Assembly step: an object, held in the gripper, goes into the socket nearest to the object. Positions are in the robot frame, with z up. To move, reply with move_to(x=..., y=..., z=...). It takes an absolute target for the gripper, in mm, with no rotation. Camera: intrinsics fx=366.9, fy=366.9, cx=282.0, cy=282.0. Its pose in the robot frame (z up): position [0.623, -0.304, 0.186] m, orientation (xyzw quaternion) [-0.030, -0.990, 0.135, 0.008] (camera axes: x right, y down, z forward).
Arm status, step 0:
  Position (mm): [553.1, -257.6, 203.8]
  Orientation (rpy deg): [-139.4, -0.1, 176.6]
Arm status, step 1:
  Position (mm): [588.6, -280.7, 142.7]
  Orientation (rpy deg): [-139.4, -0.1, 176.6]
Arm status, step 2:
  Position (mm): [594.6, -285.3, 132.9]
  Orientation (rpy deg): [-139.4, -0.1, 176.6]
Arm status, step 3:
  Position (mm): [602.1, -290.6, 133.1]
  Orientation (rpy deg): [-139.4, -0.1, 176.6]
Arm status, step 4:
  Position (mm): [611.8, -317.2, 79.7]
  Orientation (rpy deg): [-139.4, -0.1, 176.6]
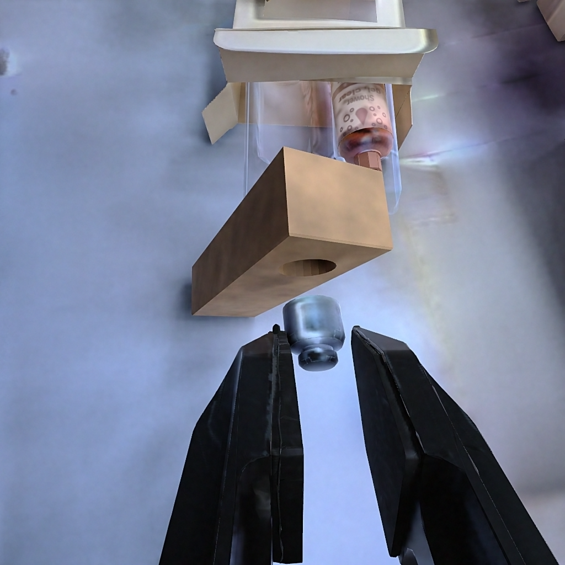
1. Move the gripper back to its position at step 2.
move_to(x=594.6, y=-285.3, z=132.9)
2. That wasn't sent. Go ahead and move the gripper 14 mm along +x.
move_to(x=625.8, y=-317.2, z=79.7)
